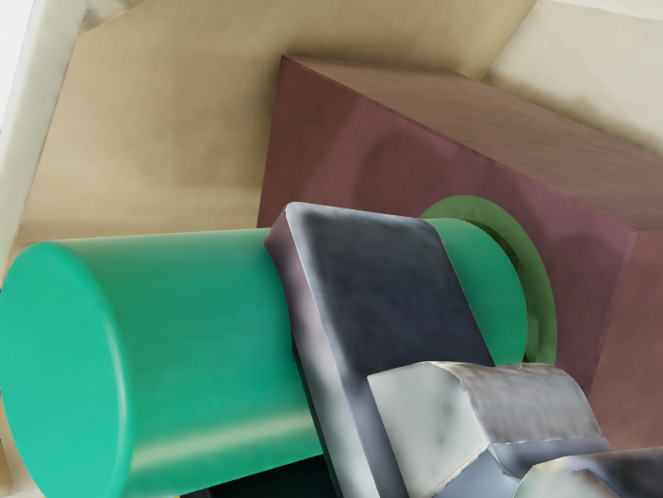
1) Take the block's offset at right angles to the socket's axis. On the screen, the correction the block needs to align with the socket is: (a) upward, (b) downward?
(b) downward
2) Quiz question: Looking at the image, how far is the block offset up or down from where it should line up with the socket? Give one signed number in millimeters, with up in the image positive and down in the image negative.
+1.6 mm
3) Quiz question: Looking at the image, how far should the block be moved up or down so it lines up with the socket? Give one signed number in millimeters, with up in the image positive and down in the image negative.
-1.6 mm
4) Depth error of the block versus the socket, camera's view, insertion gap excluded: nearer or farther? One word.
nearer
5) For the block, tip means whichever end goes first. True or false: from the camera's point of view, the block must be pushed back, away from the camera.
True
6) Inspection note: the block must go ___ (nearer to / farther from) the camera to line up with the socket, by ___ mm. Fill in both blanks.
Farther from, 9.4 mm
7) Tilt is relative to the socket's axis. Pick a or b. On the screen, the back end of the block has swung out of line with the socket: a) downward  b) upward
a
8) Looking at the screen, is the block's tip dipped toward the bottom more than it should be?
No
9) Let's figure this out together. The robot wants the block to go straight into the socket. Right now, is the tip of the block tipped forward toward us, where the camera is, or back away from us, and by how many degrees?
Back away from us, 6 degrees.
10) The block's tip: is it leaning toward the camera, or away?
away
